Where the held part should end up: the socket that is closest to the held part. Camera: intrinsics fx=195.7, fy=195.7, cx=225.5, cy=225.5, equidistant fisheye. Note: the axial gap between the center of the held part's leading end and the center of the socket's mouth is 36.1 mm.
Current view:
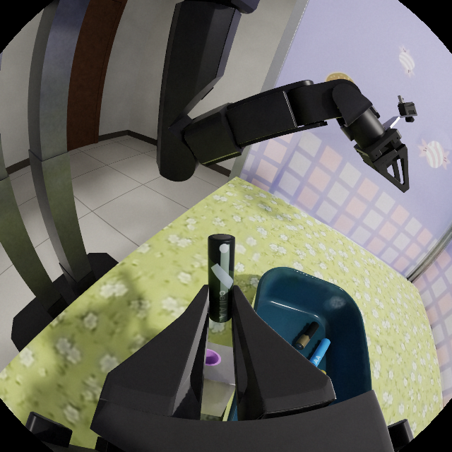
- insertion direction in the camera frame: [-0.25, 0.97, -0.01]
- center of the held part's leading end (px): (220, 317)
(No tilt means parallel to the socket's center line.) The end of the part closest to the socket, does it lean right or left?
It leans right.
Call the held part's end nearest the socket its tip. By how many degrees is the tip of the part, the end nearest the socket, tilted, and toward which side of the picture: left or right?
12° to the right
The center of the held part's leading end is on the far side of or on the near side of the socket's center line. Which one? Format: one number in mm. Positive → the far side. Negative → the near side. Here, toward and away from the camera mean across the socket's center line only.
-5.5
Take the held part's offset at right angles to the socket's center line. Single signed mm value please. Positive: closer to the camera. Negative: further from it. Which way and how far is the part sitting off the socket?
5.5
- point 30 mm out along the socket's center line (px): (217, 321)
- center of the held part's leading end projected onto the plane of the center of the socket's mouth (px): (207, 361)
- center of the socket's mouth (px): (207, 356)
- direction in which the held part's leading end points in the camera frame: [-0.02, 0.98, 0.21]
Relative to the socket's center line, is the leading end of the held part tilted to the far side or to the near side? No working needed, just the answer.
far side
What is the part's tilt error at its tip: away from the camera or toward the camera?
The tip is off by 14° away from the camera.
